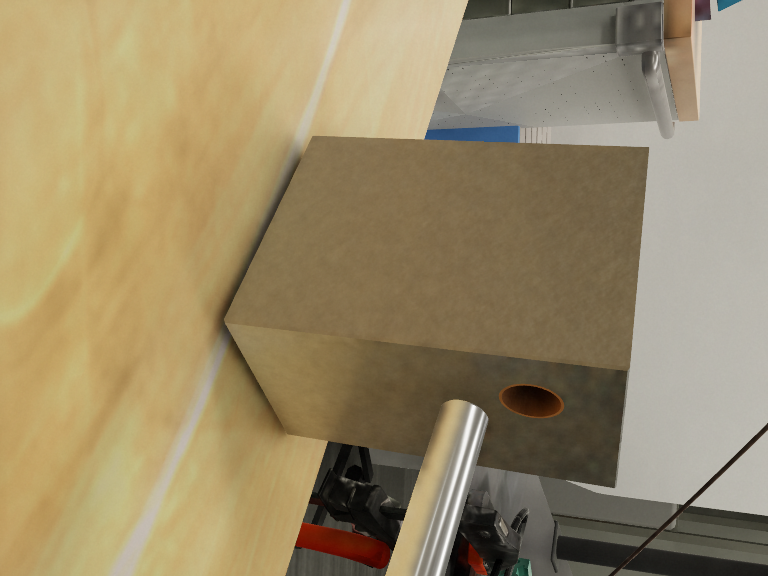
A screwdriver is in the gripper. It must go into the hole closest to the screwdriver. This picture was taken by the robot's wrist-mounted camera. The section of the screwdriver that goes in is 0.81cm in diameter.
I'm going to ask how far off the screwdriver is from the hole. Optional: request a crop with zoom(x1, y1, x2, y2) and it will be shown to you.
zoom(380, 266, 690, 576)
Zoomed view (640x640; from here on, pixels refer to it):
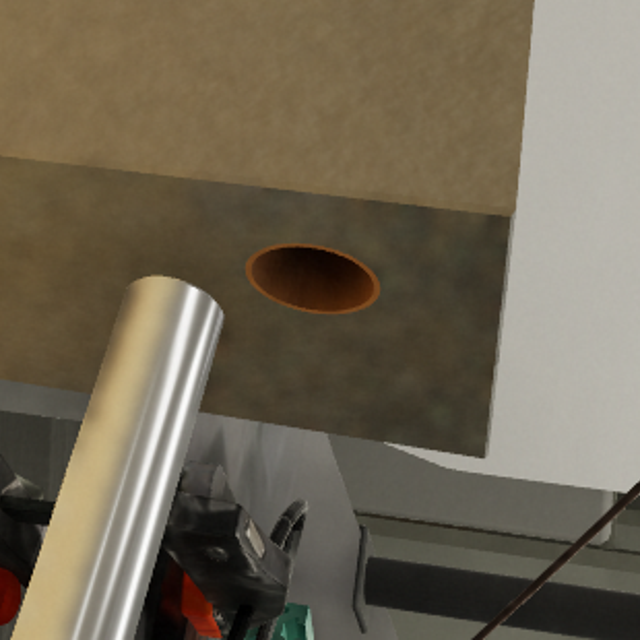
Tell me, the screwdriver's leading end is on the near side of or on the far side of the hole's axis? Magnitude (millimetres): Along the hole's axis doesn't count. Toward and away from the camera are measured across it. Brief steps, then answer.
Leading end at [176, 300], hole at [311, 279]
Gap along the axis ≈ 7.8 mm
Pushed straight in, it lands at [195, 217]
Its miss has a component of 36.0 px to the near side
Scale that way ≈ 6.27 px/mm
Offset = 36.0 / 6.27 = 5.7 mm
So: 5.7 mm to the near side
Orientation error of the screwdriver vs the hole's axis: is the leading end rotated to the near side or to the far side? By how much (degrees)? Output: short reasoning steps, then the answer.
If it were straight, the screwdriver would be seen about 61° from end-on
It's seen about 62° from end-on
Its rear end leans 62 - 61 = 1° to the far side, so its leading end points to the near side
So: 1° to the near side
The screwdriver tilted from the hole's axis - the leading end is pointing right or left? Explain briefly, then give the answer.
Leading end at [176, 300]
20 mm back along its center line: [103, 539]
If it were straight, that would be at [120, 542]
The difference has a component of 17.5 px left
At about 14.12 px/mm, that's 17.5 / 14.12 = 1.2 mm
Its rear end leans asin(1.2 / 20) = 3° that way, so its leading end points right
So: Right
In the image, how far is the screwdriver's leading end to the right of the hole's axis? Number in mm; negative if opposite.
-10.3
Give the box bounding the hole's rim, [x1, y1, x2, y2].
[251, 246, 374, 311]
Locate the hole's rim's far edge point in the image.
[304, 308]
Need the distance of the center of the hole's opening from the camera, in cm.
13.5 cm
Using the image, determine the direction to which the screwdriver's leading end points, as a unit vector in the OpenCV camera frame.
[0.32, -0.76, 0.56]
